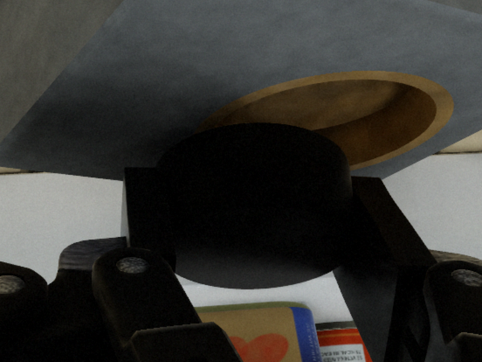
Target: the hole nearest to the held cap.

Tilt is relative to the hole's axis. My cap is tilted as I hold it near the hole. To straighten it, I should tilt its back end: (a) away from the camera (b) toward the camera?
a

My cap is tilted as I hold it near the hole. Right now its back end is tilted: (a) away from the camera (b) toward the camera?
b

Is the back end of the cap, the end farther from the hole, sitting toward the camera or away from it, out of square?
Toward the camera

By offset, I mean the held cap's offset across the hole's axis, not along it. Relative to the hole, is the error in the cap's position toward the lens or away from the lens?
Away from the lens

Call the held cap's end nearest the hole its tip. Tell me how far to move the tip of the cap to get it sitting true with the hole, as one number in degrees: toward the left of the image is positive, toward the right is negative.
3°

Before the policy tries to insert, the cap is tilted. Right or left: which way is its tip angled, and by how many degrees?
Right, 3 degrees

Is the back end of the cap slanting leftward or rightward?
It slants leftward.

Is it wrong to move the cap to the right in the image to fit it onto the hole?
No

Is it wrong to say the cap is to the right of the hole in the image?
Yes
